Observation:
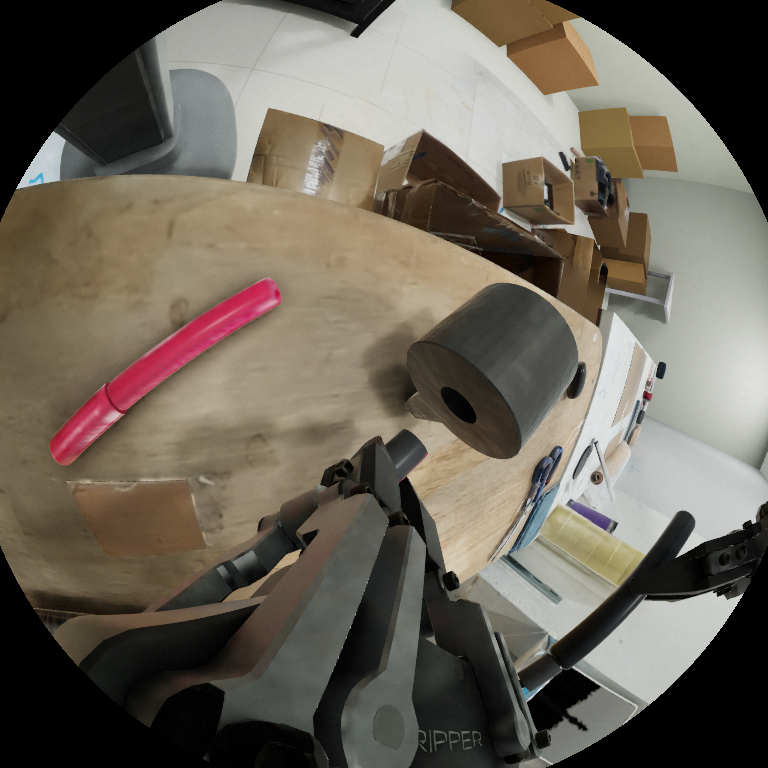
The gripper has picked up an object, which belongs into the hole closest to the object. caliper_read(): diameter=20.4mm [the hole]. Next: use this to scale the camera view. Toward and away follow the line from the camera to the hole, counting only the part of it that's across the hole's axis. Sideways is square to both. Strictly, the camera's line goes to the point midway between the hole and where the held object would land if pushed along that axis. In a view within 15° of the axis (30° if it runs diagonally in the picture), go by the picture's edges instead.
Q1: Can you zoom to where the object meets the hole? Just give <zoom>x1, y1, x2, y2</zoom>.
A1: <zoom>380, 370, 500, 490</zoom>
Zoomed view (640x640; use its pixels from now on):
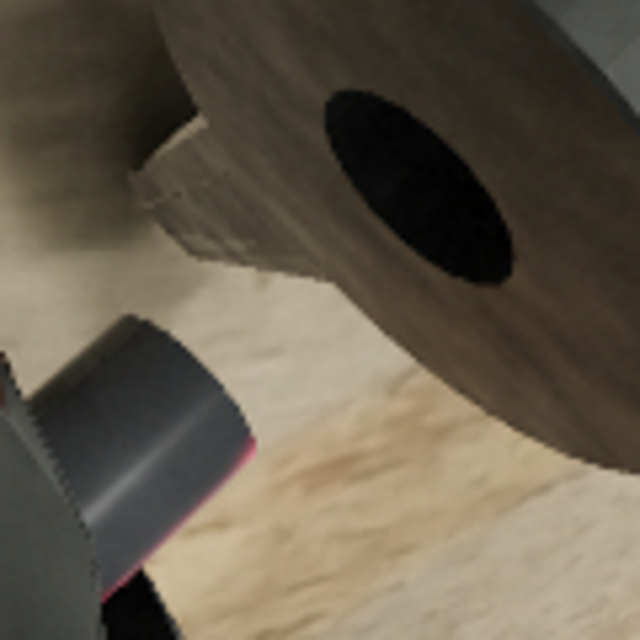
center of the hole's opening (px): [416, 189]
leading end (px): [183, 389]
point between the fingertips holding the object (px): [31, 429]
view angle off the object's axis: 72.4°
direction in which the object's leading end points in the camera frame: [0.73, -0.59, 0.36]
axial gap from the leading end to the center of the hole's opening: 24 mm
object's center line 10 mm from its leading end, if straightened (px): [88, 475]
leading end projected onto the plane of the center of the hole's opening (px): [394, 190]
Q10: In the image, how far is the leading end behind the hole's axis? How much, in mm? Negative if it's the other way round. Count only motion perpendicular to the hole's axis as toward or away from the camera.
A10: 3
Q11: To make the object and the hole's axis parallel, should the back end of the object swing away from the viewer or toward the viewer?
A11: away
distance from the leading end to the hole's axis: 4 mm
